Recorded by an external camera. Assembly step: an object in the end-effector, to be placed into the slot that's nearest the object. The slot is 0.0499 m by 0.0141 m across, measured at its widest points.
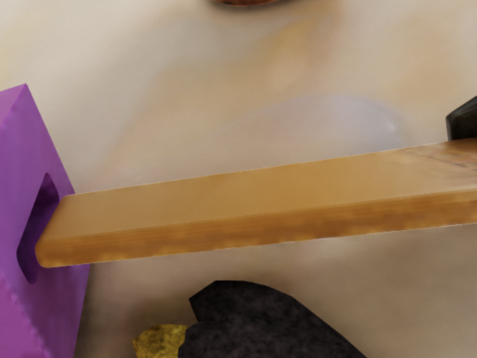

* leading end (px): [49, 228]
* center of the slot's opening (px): [40, 223]
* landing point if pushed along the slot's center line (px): [43, 230]
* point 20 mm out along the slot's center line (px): [95, 211]
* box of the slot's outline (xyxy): [14, 168, 60, 291]
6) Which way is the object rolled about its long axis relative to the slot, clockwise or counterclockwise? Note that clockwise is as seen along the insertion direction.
clockwise
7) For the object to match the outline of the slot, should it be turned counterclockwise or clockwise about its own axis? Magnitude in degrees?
counterclockwise, 14°
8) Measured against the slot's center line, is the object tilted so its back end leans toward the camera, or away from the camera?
away
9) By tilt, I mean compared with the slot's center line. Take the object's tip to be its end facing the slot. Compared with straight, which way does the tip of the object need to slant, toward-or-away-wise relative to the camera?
Away from the camera
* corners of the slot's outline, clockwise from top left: [46, 168], [60, 198], [32, 291], [14, 257]
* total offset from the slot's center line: 2.9 mm
